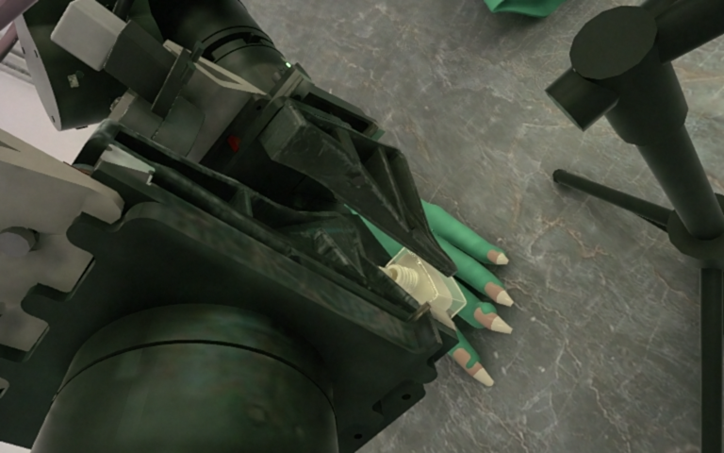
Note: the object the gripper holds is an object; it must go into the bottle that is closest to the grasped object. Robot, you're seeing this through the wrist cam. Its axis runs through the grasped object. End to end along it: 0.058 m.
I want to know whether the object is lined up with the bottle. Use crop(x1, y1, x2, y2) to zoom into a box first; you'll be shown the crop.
crop(340, 230, 440, 330)
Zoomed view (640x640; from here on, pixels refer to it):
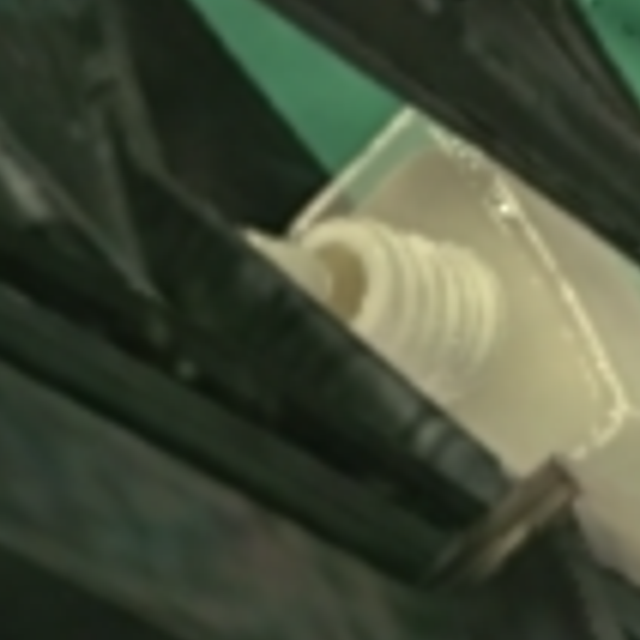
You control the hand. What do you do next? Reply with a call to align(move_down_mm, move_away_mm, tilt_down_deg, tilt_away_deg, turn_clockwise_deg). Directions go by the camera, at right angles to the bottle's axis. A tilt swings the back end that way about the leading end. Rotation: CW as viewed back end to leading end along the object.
align(-0.1, 0.3, 0, -2, 0)
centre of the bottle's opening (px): (331, 286)
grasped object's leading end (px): (322, 285)
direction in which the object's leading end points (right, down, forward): [0.67, 0.30, 0.68]
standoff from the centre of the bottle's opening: 1 mm
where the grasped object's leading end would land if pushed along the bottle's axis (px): (333, 289)
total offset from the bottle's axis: 0 mm
